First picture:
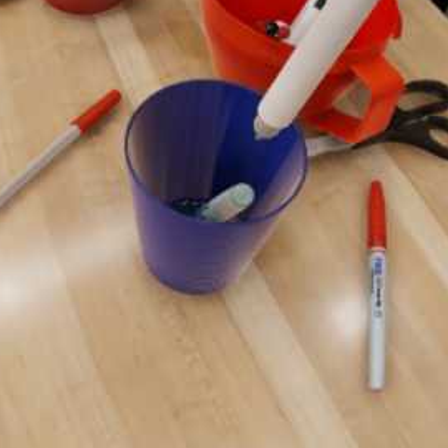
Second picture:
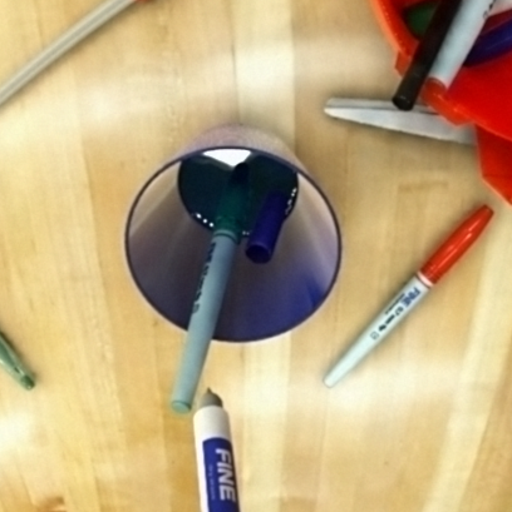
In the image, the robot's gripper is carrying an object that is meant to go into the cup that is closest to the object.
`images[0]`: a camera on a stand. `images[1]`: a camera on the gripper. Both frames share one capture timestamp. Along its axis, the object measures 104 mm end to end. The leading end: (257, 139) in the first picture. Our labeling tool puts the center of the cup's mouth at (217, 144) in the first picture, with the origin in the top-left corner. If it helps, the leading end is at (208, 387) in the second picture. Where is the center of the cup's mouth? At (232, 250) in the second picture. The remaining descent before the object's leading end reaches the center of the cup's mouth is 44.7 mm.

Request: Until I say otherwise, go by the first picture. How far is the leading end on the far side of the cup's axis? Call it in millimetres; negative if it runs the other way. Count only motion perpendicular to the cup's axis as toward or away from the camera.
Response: -29.9
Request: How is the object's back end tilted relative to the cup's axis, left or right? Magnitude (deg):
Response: 11 degrees right
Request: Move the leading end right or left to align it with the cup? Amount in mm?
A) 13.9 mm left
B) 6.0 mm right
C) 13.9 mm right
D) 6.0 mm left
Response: A
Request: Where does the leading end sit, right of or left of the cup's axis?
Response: right
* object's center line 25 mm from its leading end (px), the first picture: (287, 94)
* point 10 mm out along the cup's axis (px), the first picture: (221, 130)
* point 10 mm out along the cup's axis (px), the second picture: (231, 261)
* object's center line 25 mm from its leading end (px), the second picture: (213, 440)
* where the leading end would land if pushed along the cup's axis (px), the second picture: (216, 324)
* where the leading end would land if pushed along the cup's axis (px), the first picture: (234, 208)
